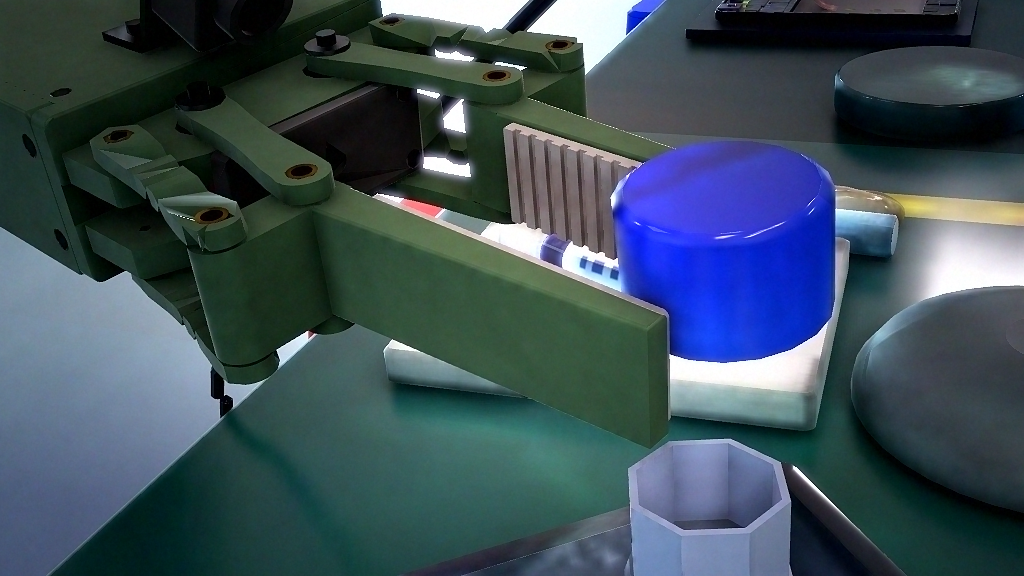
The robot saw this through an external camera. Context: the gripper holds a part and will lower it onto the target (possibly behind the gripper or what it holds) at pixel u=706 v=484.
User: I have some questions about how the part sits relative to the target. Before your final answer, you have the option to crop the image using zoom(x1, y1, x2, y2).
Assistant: zoom(454, 6, 1024, 576)
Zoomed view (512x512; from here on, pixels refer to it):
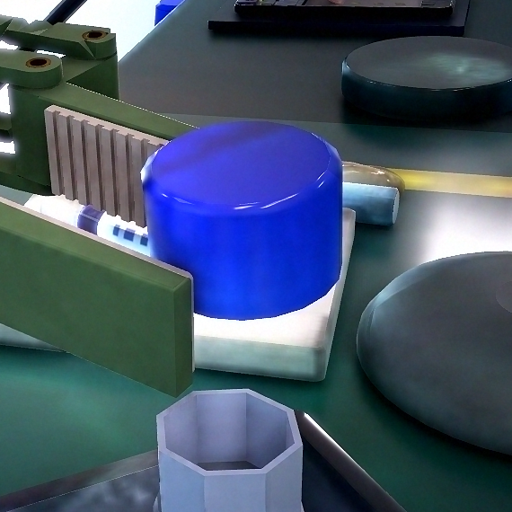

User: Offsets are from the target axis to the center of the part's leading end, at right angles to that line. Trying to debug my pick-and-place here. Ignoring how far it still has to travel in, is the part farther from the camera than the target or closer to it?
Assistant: Farther

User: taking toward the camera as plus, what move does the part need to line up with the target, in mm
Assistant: +6 mm

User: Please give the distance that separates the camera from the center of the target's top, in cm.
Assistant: 20.8 cm

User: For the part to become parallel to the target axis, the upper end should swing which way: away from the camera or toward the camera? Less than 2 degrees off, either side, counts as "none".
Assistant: Away

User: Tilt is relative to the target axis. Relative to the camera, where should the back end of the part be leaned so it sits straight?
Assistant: Away from the camera

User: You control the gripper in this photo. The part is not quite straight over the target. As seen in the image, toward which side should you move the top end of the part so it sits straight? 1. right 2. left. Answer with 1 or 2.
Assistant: 1

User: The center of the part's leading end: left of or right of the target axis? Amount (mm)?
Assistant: Right, 4 mm

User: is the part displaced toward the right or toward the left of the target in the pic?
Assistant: toward the right

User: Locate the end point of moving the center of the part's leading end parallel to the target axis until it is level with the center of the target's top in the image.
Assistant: x=245, y=412

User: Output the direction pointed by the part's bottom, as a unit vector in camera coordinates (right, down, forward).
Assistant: [0.14, 0.84, 0.53]

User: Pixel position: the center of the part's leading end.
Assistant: x=245, y=264

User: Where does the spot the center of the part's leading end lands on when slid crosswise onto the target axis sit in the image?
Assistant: x=225, y=279
